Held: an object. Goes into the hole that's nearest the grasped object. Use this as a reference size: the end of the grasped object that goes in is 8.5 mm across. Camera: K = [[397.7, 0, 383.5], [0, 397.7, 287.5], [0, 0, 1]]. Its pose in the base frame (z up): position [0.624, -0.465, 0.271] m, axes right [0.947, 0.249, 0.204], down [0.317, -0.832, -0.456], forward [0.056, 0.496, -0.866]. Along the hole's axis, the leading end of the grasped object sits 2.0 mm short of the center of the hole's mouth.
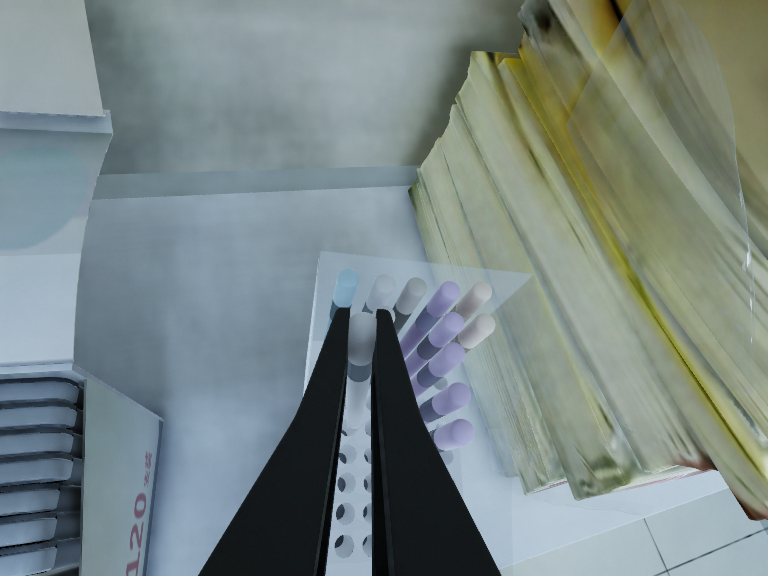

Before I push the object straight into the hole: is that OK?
Not yet. Swing the object's top 7 degrees to the right, pivoting on its lower end. Move the object 2.7 mm to the left and 2.9 mm toward the bottom of the picture. Then guide it straight in.
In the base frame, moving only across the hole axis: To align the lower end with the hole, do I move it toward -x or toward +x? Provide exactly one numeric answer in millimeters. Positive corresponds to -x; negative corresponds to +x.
1.9
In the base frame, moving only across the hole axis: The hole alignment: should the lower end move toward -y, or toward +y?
-y
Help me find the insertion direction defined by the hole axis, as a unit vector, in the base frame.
[0.00, 0.00, -1.00]
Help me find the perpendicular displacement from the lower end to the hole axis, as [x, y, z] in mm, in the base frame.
[-1.9, -3.5, 0.0]
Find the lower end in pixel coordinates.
[354, 421]
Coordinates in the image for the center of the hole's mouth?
[348, 427]
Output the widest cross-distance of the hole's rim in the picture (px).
18 px
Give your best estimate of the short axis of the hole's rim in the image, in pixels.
17 px
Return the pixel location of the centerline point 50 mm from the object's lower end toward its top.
[356, 401]
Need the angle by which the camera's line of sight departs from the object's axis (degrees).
10 degrees
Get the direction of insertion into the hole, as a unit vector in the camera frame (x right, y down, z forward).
[-0.20, 0.46, 0.87]
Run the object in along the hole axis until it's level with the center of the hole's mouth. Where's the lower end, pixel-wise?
[353, 421]
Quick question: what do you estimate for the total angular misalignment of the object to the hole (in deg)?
7 degrees
